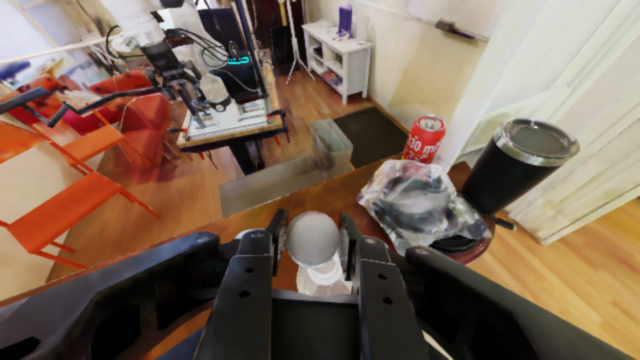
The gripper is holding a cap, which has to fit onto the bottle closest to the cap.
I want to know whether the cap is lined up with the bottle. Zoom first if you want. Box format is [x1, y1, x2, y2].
[260, 180, 380, 300]
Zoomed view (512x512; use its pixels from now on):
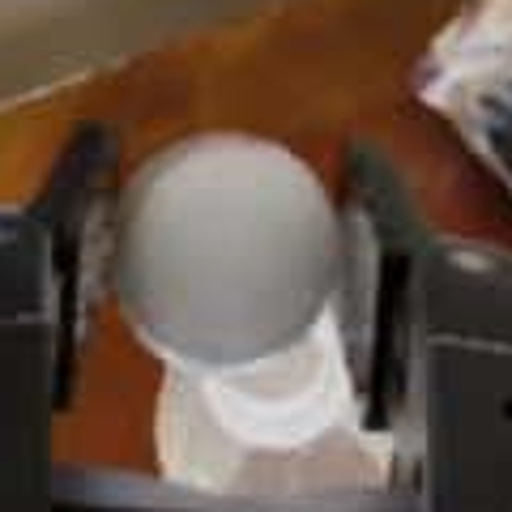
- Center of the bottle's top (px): (271, 344)
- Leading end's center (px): (223, 263)
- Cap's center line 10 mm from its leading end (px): (224, 249)
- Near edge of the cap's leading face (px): (246, 377)
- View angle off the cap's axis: 10°
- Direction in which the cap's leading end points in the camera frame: [-0.05, 0.45, 0.89]
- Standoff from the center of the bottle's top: 60.0 mm
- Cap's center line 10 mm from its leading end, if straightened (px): (214, 232)
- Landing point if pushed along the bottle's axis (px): (257, 390)
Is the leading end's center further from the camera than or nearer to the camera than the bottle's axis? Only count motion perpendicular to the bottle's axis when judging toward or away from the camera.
Nearer
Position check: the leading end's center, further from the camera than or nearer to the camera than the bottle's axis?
Nearer
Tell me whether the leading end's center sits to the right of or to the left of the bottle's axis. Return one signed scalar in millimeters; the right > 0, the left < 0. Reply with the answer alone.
-4.8
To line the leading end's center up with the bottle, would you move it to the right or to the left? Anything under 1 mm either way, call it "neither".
Right
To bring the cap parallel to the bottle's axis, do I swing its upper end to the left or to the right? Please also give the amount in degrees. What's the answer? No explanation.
Left, 4°
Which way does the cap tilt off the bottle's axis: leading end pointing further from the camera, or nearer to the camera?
Further
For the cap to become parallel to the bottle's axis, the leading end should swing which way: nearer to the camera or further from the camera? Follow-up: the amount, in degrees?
Nearer, 15°
